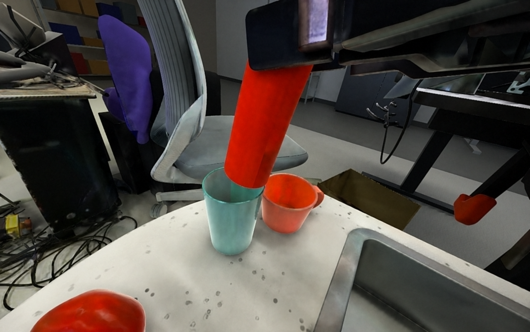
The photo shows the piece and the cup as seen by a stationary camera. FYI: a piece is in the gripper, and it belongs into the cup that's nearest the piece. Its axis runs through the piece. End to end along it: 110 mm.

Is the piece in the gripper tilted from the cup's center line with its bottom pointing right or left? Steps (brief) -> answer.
Bottom at [246, 173]
50 mm back along its center line: [272, 109]
If it were straight, that would be at [251, 104]
The difference has a component of 21.0 px right
At about 1.66 px/mm, that's 21.0 / 1.66 = 12.7 mm
Its top leans asin(12.7 / 50) = 15° that way, so its bottom points left
Answer: Left

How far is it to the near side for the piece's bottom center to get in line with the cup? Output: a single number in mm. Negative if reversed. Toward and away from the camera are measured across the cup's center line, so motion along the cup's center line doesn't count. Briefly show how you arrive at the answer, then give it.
Bottom at [246, 173], cup at [234, 182]
Gap along the axis ≈ 9.9 mm
Pushed straight in, it lands at [245, 184]
Its miss has a component of 1.3 px to the near side
Scale that way ≈ 0.79 px/mm
Offset = 1.3 / 0.79 = 1.6 mm
Answer: -1.6

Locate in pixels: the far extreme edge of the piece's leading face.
[246, 161]

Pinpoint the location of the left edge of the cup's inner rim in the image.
[203, 180]

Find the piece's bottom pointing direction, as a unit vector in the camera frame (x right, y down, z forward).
[-0.37, 0.79, 0.50]

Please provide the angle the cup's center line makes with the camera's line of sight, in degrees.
53
